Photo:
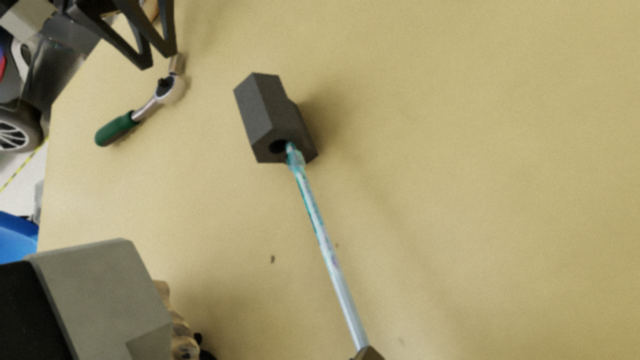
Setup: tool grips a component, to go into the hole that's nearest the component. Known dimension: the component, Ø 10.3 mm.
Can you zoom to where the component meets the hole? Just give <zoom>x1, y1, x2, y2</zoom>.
<zoom>240, 120, 340, 220</zoom>
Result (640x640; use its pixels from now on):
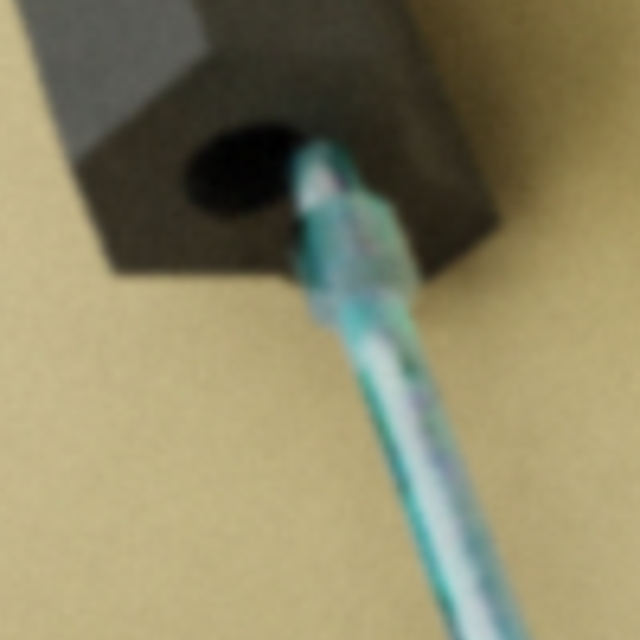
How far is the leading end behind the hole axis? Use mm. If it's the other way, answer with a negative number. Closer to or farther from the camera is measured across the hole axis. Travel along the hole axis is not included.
-0.3
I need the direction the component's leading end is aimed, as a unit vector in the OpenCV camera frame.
[-0.30, -0.73, 0.61]
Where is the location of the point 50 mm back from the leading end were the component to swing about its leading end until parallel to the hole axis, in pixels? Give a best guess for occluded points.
[484, 596]
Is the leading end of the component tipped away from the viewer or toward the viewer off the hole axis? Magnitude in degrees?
Away, 5°
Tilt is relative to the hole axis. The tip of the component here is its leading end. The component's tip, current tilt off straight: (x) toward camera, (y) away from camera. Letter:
y
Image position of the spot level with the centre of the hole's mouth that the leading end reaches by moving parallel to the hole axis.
[309, 146]
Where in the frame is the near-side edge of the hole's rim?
[232, 129]
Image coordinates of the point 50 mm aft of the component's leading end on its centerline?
[466, 571]
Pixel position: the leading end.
[315, 159]
